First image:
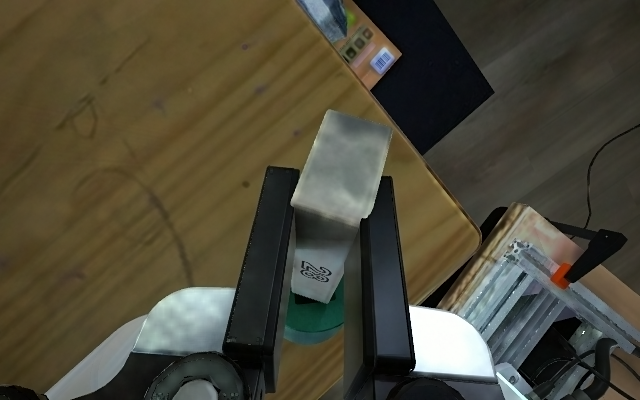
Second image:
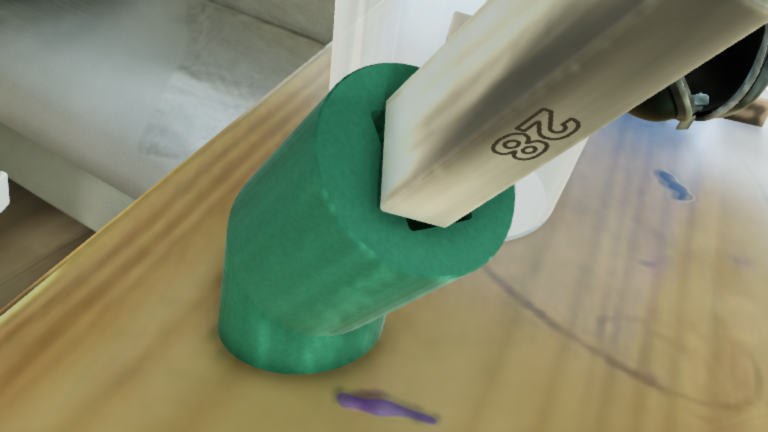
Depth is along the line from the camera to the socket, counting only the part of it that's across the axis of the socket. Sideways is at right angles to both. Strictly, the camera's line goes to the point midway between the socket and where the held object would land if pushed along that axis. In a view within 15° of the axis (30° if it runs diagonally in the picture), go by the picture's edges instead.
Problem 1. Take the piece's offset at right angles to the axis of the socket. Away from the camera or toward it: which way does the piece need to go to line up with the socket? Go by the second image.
away

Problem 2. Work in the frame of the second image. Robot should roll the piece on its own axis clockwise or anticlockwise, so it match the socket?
anticlockwise

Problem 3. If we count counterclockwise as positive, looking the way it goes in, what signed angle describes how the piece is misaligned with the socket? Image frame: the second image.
-24°

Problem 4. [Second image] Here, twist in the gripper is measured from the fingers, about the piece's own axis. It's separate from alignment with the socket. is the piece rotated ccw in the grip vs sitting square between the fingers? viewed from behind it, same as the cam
no

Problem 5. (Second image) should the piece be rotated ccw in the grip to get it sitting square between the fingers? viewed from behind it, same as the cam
yes
